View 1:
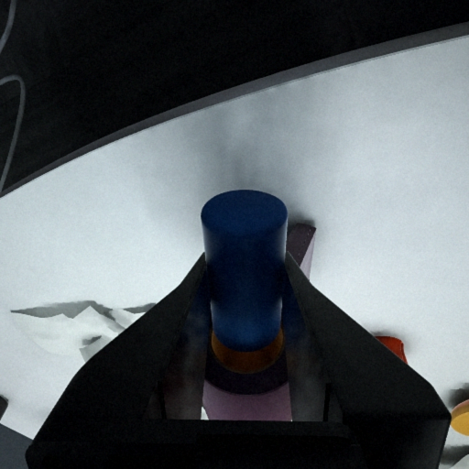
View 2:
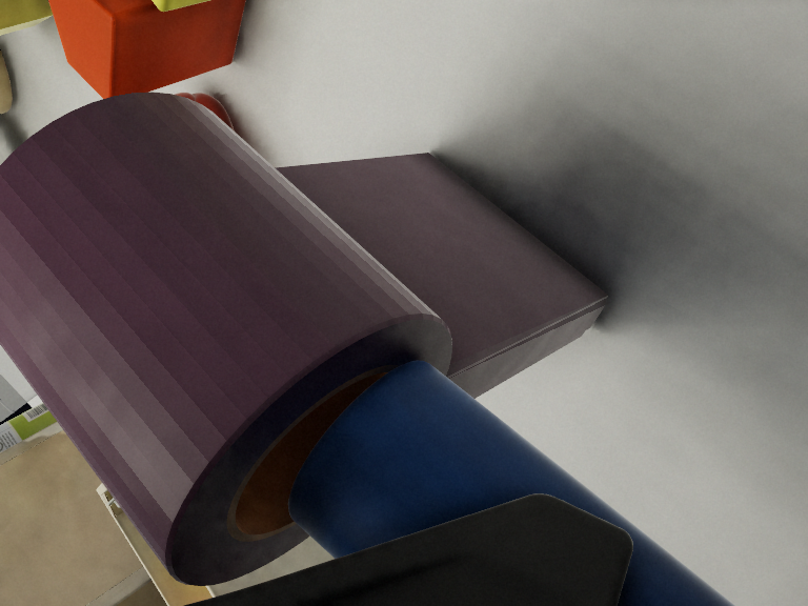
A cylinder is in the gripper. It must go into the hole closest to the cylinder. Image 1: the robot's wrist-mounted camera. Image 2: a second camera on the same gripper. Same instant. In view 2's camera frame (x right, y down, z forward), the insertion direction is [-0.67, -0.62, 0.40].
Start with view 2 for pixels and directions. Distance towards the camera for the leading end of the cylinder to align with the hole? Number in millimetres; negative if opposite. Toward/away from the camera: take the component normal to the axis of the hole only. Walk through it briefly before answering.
View 2: leading end at (360, 438), hole at (325, 456)
View 1: leading end at (246, 324), hole at (247, 336)
Let g be the gap along the axis, d the offset away from view 2's camera, and s the offset to the right in view 2
s ≈ 5.3 mm
In view 2 it looks 1.4 mm out along the axis: 0.94 g + 0.34 d - 0.01 s = 1.4
In view 1 it looks 0.0 mm across the axis (right is positive): 0.97 d - 0.25 s = 0.0
Solving: g = 1.1 mm, d = 1.4 mm
Final answer: 1.4
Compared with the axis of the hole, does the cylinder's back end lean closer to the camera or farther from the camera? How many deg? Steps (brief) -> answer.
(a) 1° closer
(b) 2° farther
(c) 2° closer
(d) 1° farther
Leading end at (360, 438)
10 mm back along its center line: (411, 483)
If it were straight, that would be at (406, 487)
The difference has a component of 0.8 px farther from the camera
At about 1.85 px/mm, that's 0.8 / 1.85 = 0.4 mm
Its back end leans asin(0.4 / 10) = 2° that way, so its leading end points closer to the camera
Final answer: b
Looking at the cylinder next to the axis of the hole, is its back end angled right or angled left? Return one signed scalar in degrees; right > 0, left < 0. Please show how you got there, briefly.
Leading end at (360, 438)
10 mm back along its center line: (411, 483)
If it were straight, that would be at (406, 487)
The difference has a component of 6.2 px right
At about 7.24 px/mm, that's 6.2 / 7.24 = 0.9 mm
Its back end leans asin(0.9 / 10) = 5° that way, so its leading end points left
Final answer: 5
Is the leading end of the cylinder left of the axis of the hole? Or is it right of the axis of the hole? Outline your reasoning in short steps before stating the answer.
Leading end at (360, 438), hole at (325, 456)
Gap along the axis ≈ 1.1 mm
Pushed straight in, it lands at (355, 432)
Its miss has a component of 37.4 px right
Scale that way ≈ 7.07 px/mm
Offset = 37.4 / 7.07 = 5.3 mm
Final answer: Right
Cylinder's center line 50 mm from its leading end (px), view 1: (245, 235)
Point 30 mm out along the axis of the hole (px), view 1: (245, 293)
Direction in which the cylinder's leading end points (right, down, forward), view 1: [0.03, 0.80, 0.60]
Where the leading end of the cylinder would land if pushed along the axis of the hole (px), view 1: (246, 326)
